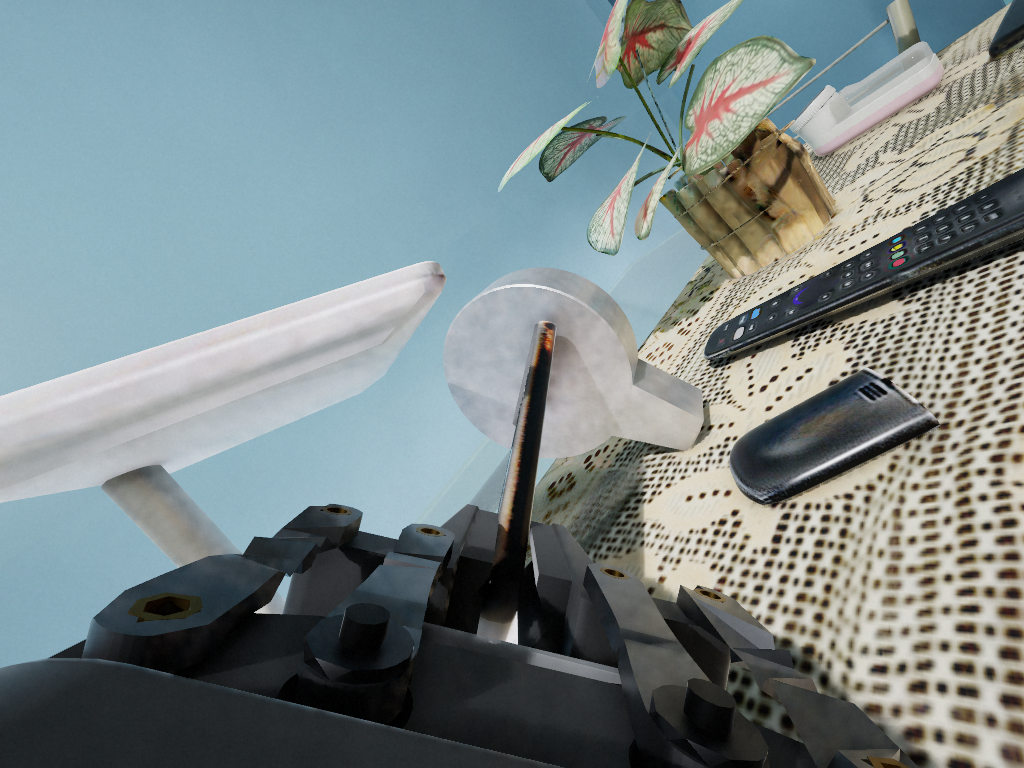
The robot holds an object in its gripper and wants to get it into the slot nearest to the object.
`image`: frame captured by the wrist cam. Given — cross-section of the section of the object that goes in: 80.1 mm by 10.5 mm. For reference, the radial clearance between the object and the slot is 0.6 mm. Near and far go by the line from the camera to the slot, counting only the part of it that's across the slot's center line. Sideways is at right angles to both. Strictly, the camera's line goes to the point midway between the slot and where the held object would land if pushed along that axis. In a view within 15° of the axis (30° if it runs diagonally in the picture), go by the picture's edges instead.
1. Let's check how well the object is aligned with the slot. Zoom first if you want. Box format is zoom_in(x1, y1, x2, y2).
zoom_in(190, 140, 740, 690)
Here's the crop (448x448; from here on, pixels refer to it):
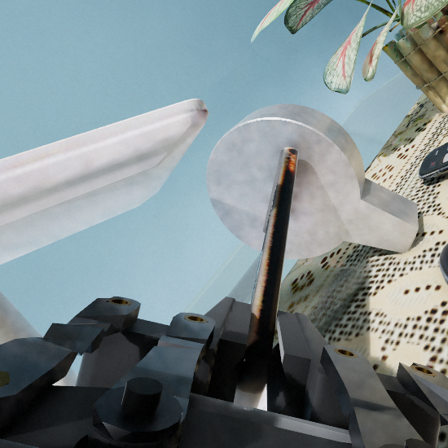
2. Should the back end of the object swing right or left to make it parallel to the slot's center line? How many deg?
12.0° left
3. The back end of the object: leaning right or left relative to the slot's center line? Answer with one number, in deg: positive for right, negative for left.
12.0
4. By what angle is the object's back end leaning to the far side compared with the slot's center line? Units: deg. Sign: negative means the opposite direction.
0.6
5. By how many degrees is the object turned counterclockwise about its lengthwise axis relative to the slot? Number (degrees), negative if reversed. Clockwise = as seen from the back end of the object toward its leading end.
0.3
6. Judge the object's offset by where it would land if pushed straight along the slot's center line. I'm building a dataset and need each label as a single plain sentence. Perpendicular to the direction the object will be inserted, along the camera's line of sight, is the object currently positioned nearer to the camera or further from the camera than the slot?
It is positioned nearer to the camera.
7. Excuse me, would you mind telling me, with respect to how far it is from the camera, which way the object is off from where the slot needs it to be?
Too near the camera
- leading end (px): (281, 187)
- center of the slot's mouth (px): (277, 195)
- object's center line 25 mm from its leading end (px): (278, 207)
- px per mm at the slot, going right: 1.3
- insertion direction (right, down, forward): [0.33, -0.49, 0.81]
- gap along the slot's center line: 4 mm
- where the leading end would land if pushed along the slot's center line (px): (283, 185)
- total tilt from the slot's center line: 12.0°
